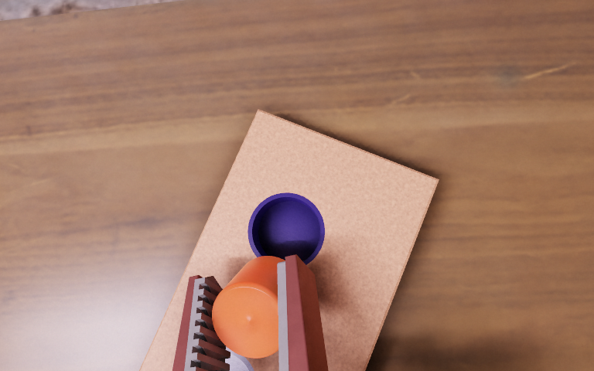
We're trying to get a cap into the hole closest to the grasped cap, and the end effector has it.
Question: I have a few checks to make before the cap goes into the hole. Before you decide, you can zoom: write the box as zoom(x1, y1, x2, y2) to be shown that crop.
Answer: zoom(60, 61, 370, 371)
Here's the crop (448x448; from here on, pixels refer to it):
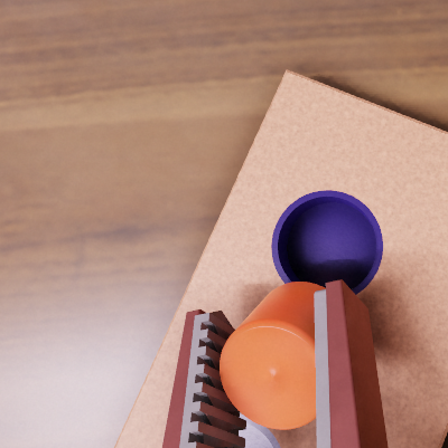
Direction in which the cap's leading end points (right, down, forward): [0.22, -0.17, 0.96]
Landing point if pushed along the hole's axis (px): (307, 328)
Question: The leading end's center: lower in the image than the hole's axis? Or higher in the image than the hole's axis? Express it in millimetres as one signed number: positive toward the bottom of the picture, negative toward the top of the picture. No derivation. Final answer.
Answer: 22.5
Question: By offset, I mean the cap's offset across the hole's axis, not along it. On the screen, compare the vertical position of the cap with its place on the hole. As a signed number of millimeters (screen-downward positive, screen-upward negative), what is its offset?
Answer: +22.5 mm
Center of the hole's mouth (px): (326, 245)
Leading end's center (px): (304, 330)
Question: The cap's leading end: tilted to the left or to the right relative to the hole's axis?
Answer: Right
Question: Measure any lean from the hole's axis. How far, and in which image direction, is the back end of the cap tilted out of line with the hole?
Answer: 9° to the left
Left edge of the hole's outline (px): (277, 245)
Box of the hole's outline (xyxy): [277, 196, 376, 296]
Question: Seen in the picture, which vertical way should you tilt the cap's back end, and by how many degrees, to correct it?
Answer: Up, 18°
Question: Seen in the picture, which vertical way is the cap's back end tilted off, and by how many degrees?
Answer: Down, 18°
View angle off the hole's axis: 7°
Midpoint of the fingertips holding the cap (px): (278, 314)
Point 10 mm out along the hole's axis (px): (322, 244)
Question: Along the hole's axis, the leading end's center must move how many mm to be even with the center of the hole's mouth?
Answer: Can't tell exactly from nearly end-on: about 0 to 13 mm. A side view would help.
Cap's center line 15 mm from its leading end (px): (286, 357)
